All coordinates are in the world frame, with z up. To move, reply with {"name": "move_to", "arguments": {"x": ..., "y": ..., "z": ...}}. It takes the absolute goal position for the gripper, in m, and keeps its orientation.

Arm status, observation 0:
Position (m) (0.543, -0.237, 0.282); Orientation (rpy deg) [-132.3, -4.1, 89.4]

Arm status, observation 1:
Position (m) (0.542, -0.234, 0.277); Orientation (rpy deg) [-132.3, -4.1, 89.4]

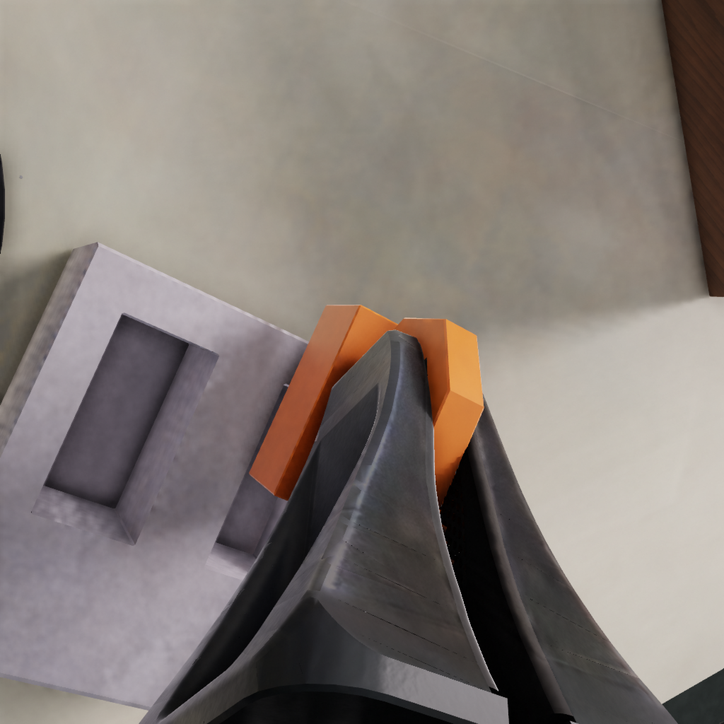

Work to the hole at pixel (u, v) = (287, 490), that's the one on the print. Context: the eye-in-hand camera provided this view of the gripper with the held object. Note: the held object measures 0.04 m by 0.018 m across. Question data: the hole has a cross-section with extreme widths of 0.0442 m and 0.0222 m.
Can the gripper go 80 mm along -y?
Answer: {"name": "move_to", "arguments": {"x": 0.542, "y": -0.314, "z": 0.277}}
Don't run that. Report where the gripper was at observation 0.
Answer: (0.543, -0.237, 0.282)
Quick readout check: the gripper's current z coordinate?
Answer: 0.277 m
